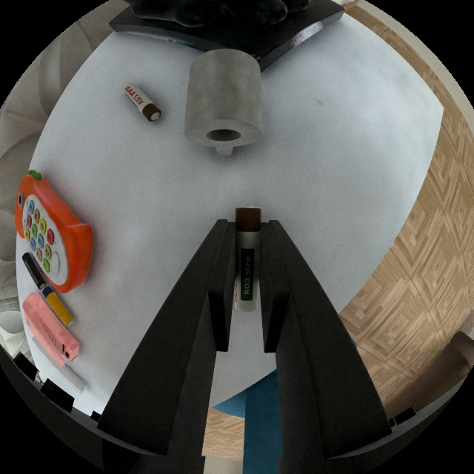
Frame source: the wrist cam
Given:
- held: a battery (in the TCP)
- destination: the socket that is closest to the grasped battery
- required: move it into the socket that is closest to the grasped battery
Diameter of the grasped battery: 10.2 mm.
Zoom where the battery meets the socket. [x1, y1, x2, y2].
[110, 80, 360, 330]
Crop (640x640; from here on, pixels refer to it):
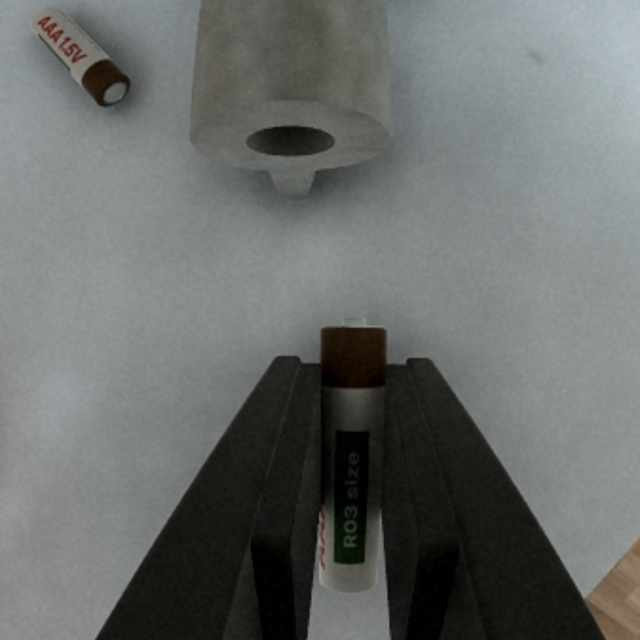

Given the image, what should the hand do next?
Move the battery 9 mm left and 2 mm to the near side. Then push it straight in.

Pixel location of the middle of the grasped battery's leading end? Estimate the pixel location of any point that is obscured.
(353, 317)

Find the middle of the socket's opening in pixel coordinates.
(290, 142)

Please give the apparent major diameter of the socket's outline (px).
89

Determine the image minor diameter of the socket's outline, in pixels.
31

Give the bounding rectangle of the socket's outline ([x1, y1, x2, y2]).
[246, 125, 335, 156]

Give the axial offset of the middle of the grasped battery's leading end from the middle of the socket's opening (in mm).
27

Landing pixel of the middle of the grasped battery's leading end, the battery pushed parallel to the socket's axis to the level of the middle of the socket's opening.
(352, 147)

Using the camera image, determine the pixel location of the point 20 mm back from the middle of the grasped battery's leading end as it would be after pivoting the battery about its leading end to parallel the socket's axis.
(352, 447)
